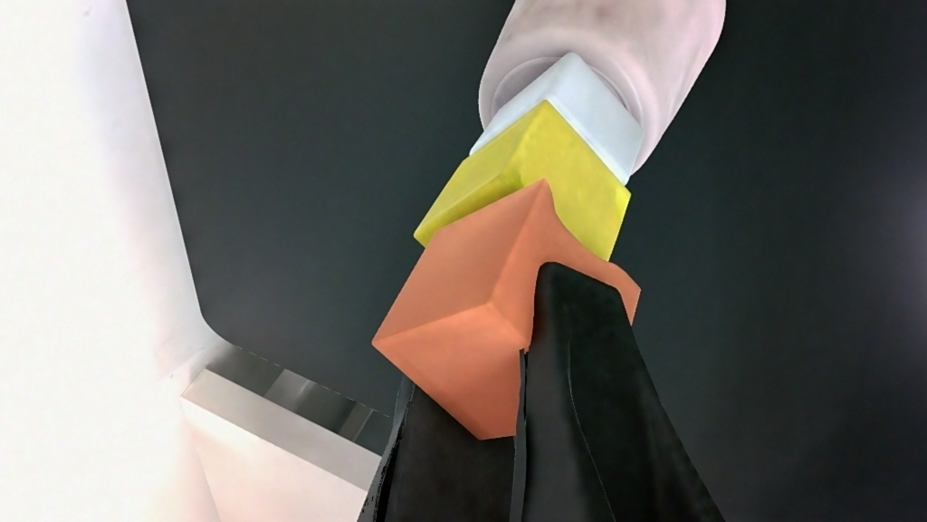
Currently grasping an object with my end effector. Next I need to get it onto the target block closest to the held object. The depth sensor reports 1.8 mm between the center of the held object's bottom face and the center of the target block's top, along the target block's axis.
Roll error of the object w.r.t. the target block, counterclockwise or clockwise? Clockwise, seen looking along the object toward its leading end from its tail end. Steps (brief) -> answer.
Across its leading end, its midline runs from x=486, y=204 to x=580, y=307
Matched to the target block, that would run from x=481, y=207 to x=585, y=305
So it's rolled about 5° clockwise
Final answer: clockwise

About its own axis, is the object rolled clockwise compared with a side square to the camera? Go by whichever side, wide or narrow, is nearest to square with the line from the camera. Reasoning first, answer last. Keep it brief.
Across its leading end, its midline runs from x=486, y=204 to x=580, y=307
Square to the camera, that would run from x=465, y=228 to x=607, y=288
So it's rolled about 35° clockwise
Final answer: yes

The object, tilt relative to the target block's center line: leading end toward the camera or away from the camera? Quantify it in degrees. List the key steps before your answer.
If it were straight, the object would be seen about 46° from end-on
It's seen about 48° from end-on
Its tail end leans 48 - 46 = 2° away from the camera, so its leading end points toward the camera
Final answer: toward, 2 deg

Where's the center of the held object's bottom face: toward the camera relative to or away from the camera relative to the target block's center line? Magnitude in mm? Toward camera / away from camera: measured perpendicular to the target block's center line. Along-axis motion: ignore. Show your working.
Leading end at x=535, y=257, target block at x=502, y=258
Gap along the axis ≈ 1.8 mm
Pushed straight on, it lands at x=537, y=252
Its miss has a component of 20.4 px toward the camera
Scale that way ≈ 2.94 px/mm
Offset = 20.4 / 2.94 = 6.9 mm
Final answer: toward, 6.9 mm

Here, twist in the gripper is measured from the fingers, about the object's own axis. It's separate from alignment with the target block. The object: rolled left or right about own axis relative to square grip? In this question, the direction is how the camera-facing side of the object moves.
right
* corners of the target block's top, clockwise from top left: x=409, y=236, x=500, y=174, x=605, y=282, x=504, y=325
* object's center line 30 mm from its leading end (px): x=491, y=361
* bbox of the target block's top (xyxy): [409, 174, 605, 325]
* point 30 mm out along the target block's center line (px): x=454, y=352
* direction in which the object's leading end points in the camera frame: [0.36, -0.69, 0.63]
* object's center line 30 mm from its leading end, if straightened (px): x=489, y=357
